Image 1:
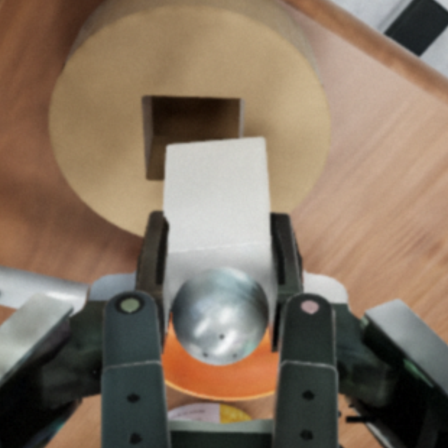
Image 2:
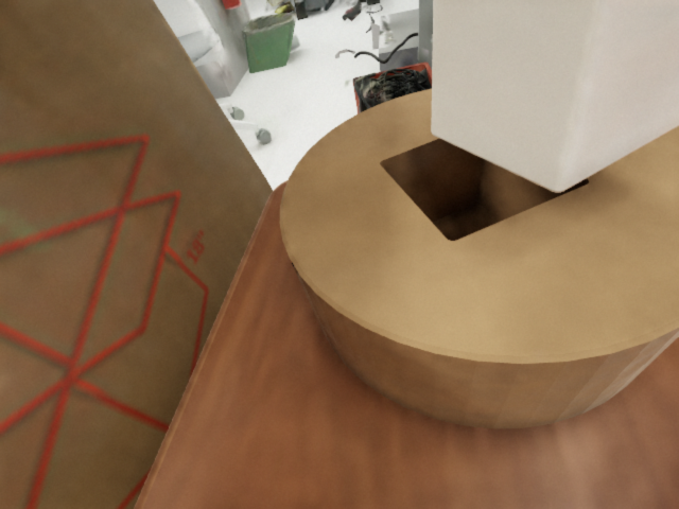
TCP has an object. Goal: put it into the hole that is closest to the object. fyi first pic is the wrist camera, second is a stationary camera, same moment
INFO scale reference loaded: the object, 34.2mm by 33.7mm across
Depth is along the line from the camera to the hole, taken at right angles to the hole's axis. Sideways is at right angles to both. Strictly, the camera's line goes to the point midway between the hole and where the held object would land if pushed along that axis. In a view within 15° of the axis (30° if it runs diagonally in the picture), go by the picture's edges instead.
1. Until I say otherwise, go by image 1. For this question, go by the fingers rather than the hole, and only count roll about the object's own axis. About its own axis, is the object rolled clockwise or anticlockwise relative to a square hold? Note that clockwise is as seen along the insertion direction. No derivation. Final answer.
Anticlockwise
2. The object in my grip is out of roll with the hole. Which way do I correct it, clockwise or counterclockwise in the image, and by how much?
Clockwise, by 7°.
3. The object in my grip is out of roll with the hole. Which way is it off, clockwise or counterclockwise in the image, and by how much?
Counterclockwise, by 7°.
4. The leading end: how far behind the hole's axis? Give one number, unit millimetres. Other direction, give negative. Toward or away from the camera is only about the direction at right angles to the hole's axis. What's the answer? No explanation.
9.3
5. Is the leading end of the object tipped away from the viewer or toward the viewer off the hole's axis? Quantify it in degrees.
4° away
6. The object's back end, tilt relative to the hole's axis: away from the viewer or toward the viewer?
Toward
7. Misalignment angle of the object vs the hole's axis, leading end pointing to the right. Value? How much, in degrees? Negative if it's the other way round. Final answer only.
0
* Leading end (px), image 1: [220, 182]
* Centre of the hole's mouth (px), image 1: [193, 141]
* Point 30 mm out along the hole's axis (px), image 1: [190, 190]
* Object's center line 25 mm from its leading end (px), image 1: [220, 222]
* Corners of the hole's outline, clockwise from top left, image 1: [141, 95], [245, 98], [240, 182], [145, 180]
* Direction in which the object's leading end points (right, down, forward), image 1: [-0.09, -0.51, 0.86]
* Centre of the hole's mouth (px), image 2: [472, 171]
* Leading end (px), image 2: [545, 128]
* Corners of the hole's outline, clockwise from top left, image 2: [378, 162], [488, 119], [592, 182], [450, 242]
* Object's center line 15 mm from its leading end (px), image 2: [560, 49]
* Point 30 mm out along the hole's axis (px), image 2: [486, 37]
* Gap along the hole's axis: 12.0 mm
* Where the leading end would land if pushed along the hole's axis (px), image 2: [533, 175]
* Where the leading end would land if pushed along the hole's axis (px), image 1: [220, 163]
